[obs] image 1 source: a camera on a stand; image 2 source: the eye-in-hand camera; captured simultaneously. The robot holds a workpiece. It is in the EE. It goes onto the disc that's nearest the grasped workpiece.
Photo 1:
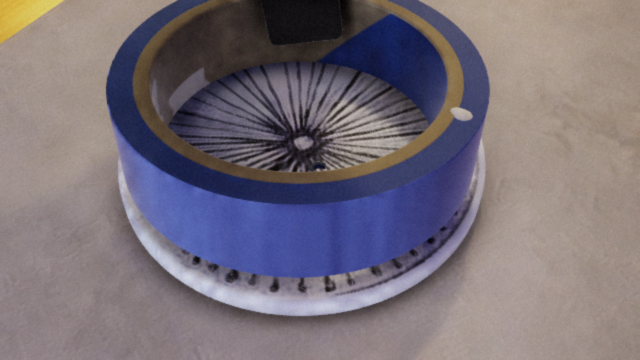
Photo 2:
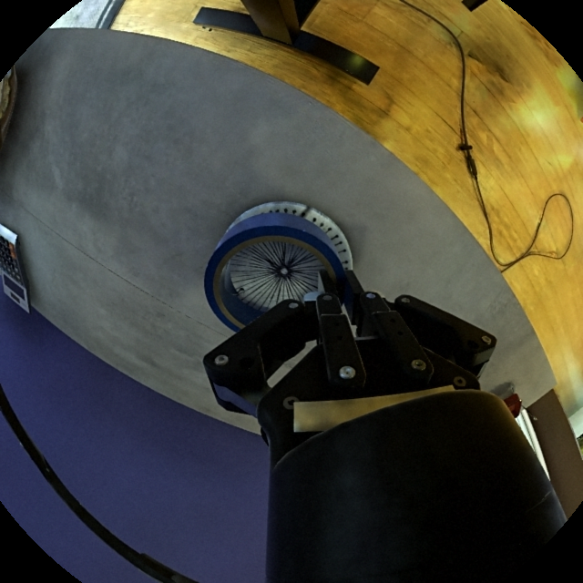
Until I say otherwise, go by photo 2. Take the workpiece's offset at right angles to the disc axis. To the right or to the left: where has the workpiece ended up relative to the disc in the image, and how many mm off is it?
To the left, 5 mm
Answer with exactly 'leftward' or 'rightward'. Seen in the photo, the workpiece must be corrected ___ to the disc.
rightward
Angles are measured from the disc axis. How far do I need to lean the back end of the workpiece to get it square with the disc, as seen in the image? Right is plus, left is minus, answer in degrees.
-5.8°
